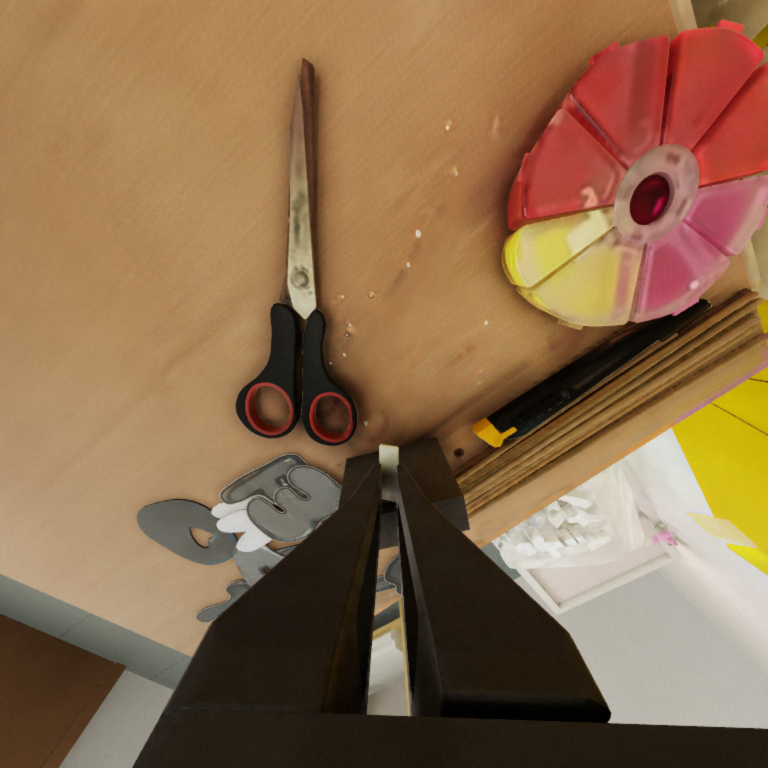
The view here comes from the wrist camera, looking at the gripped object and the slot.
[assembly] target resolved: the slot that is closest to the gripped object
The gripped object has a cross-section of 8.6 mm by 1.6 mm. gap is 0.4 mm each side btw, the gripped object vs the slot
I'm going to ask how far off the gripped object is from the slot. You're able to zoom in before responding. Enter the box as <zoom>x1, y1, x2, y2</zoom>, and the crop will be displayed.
<zoom>320, 410, 420, 510</zoom>
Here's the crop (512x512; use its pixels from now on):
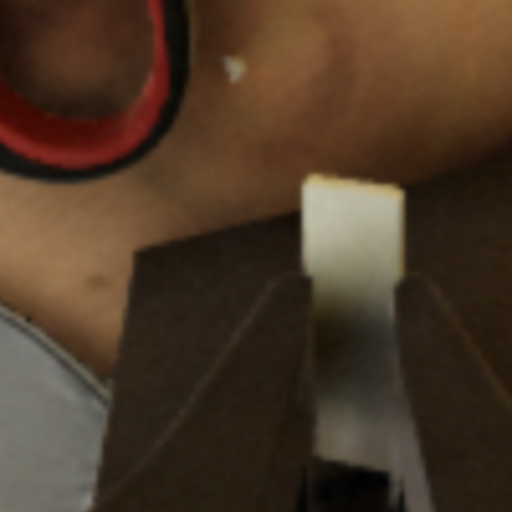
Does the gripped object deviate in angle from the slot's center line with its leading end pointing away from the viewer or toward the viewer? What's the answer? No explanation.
away
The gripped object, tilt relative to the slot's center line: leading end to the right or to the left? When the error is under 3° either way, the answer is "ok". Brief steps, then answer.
Leading end at (354, 459)
20 mm back along its center line: (351, 281)
If it were straight, that would be at (297, 285)
The difference has a component of 52.1 px to the right
At about 11.79 px/mm, that's 52.1 / 11.79 = 4.4 mm
Its back end leans asin(4.4 / 20) = 13° that way, so its leading end points to the left
So: left
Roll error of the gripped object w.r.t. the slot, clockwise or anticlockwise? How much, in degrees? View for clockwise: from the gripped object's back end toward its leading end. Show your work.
Across its leading end, its midline runs from (310, 449) to (400, 470)
Matched to the slot, that would run from (307, 462) to (401, 457)
So it's rolled about 20° clockwise
So: clockwise, 20°
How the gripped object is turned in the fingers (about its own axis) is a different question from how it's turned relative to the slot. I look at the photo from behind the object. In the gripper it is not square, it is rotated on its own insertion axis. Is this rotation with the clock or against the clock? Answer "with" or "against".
with
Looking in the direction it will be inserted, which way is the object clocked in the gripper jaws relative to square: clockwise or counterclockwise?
Clockwise
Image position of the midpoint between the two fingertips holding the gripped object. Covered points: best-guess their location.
(353, 331)
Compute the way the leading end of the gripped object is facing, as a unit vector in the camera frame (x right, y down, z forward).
[0.02, 0.93, 0.35]
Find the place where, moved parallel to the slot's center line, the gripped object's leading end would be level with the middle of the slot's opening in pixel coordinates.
(361, 481)
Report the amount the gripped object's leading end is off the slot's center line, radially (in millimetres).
0.8 mm
